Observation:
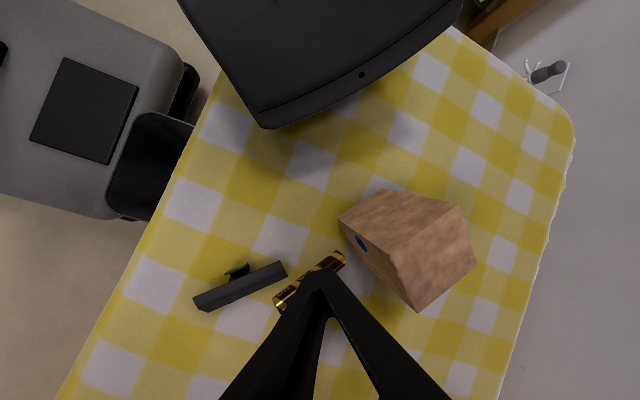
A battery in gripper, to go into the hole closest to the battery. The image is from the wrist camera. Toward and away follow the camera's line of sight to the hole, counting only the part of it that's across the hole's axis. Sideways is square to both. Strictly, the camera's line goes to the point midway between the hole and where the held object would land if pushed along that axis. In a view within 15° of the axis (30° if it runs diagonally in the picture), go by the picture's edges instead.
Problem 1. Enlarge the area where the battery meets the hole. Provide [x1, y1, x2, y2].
[290, 190, 390, 290]
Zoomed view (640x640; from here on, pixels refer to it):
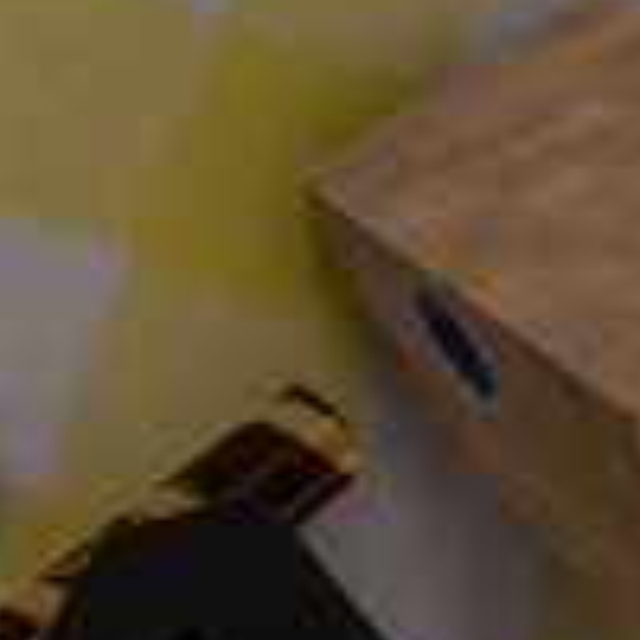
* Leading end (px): (339, 420)
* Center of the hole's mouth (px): (453, 342)
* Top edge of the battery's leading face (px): (306, 375)
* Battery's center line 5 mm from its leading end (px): (297, 453)
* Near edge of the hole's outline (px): (465, 334)
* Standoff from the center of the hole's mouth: 12.6 mm
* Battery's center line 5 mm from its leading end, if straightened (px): (294, 451)
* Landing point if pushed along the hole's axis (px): (449, 343)
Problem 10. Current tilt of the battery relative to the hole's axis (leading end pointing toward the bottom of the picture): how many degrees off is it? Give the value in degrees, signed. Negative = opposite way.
-3
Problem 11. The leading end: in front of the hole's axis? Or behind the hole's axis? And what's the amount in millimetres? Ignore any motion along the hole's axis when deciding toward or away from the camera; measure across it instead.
Can't tell exactly from this view: somewhere between 5.0 mm in front and 7.0 mm behind. I'd look again from closer, or from another side.
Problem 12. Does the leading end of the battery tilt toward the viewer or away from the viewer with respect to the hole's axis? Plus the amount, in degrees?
Away, 12 degrees
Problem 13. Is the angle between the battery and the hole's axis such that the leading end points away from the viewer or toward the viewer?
Away
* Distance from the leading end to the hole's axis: 1.6 mm
